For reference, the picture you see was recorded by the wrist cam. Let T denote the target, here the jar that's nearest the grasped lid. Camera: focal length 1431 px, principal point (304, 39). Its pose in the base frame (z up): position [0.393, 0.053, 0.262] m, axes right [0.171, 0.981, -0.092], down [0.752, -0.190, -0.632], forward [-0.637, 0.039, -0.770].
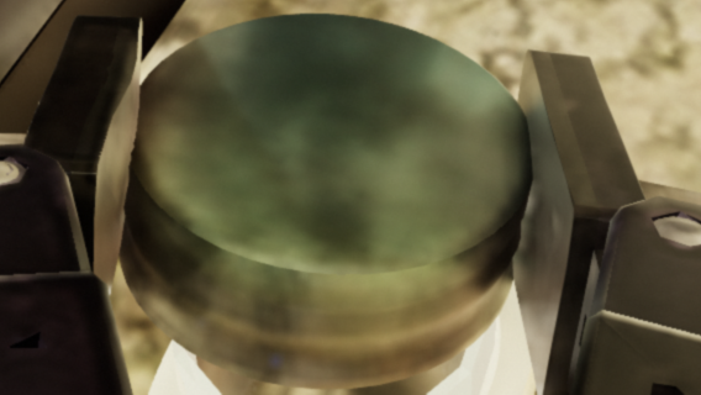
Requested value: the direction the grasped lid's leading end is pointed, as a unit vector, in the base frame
[0.25, -0.21, -0.95]

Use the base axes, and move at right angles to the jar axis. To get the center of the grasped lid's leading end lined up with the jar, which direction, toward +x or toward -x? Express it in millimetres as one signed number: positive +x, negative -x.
0.0

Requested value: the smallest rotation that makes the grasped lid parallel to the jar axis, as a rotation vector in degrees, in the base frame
[12, 14, 0]

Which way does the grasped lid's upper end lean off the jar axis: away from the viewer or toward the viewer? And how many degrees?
15° away

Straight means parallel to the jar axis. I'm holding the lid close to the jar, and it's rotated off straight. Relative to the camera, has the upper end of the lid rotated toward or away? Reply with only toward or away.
away

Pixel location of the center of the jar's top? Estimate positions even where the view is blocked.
(327, 288)

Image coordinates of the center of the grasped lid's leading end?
(317, 236)

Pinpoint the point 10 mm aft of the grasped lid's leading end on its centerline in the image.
(324, 167)

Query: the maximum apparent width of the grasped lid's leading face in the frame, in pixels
398

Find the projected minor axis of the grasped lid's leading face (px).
273

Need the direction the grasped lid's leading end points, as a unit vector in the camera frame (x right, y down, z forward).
[-0.07, 0.82, 0.56]

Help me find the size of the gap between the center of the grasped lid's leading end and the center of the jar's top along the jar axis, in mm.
11.7

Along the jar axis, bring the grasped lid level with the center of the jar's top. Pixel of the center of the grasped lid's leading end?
(325, 288)

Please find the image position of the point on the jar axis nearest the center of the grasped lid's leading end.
(319, 236)

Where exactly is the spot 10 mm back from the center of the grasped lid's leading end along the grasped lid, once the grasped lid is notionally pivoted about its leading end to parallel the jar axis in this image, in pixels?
(309, 186)
